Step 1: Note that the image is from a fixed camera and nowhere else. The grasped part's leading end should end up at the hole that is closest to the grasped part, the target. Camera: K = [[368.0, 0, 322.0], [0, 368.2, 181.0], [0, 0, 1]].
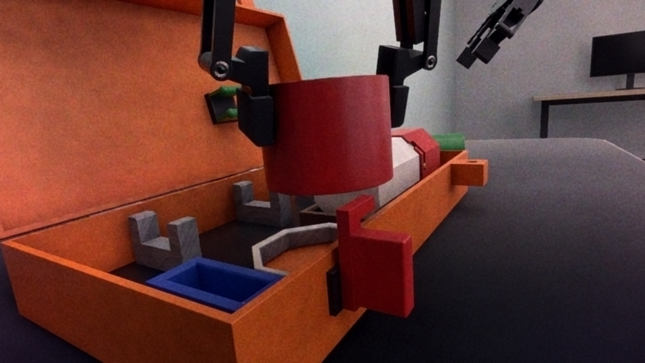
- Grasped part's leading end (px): [329, 179]
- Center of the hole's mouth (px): [319, 245]
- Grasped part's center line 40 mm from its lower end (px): [321, 87]
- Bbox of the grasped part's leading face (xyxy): [266, 167, 393, 196]
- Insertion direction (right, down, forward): [0.08, 0.97, 0.21]
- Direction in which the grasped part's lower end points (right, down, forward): [0.09, 0.97, 0.21]
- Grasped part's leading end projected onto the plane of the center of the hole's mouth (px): [335, 256]
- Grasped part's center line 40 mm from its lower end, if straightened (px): [322, 87]
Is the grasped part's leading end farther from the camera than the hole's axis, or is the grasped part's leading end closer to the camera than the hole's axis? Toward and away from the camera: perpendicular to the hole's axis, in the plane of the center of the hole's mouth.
Closer
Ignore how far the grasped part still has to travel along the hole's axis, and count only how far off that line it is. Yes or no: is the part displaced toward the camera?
Yes
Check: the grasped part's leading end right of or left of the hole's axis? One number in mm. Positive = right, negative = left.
7.4
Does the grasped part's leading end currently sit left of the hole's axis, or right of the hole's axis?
Right
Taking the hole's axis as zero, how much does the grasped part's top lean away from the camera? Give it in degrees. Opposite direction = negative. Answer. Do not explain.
0
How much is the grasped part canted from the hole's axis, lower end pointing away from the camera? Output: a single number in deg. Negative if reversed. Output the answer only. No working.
0
